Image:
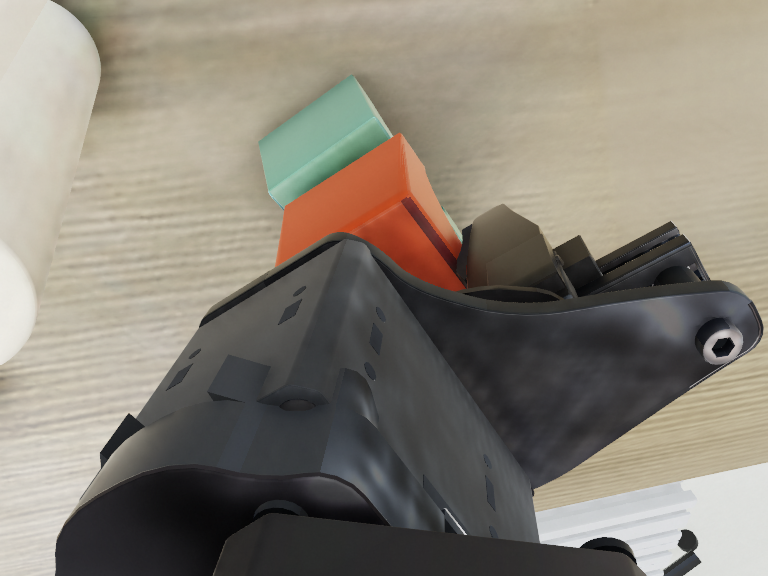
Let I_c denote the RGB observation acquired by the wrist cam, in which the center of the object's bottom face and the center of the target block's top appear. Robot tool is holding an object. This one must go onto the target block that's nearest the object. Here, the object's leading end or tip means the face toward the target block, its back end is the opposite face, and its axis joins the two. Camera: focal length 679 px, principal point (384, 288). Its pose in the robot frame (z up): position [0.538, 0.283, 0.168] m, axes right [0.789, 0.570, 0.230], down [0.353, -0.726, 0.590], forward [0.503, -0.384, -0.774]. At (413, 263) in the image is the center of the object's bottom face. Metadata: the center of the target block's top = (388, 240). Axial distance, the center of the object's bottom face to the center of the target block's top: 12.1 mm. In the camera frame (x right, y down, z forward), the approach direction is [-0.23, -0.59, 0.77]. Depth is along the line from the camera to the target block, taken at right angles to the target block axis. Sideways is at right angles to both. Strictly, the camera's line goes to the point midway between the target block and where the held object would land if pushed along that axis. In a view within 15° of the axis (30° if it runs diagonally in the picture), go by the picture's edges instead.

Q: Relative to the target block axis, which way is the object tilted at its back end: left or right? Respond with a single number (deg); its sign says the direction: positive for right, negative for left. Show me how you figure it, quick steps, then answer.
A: Leading end at (413, 263)
10 mm back along its center line: (417, 287)
If it were straight, that would be at (425, 288)
The difference has a component of 7.1 px left
At about 4.41 px/mm, that's 7.1 / 4.41 = 1.6 mm
Its back end leans asin(1.6 / 10) = 9° that way, so its leading end points right
Answer: -9

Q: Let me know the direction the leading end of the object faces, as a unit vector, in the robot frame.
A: [0.17, 0.08, -0.98]

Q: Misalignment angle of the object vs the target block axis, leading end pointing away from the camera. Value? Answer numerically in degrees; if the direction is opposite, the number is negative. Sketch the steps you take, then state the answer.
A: If it were straight, the object would be seen about 38° from end-on
It's seen about 33° from end-on
Its back end leans 38 - 33 = 5° closer to the camera, so its leading end points farther from the camera
Answer: +5

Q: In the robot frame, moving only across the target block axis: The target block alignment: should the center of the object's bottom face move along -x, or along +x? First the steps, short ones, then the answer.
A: Move right ≈ -3.4 mm, along [0.55, 0.84, 0.00]
Move farther from the camera ≈ -0.5 mm, along [0.84, -0.55, 0.00]
x: -3.4 × 0.55 + -0.5 × 0.84 = -2.3 mm
Answer: -x

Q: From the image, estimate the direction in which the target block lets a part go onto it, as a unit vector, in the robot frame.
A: [0.00, 0.00, -1.00]

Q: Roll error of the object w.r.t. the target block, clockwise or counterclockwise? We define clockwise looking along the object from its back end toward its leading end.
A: Counterclockwise

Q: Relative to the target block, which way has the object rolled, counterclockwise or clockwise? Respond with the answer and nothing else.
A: Counterclockwise
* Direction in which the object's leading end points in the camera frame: [-0.04, -0.57, 0.82]
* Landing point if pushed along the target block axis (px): (401, 236)
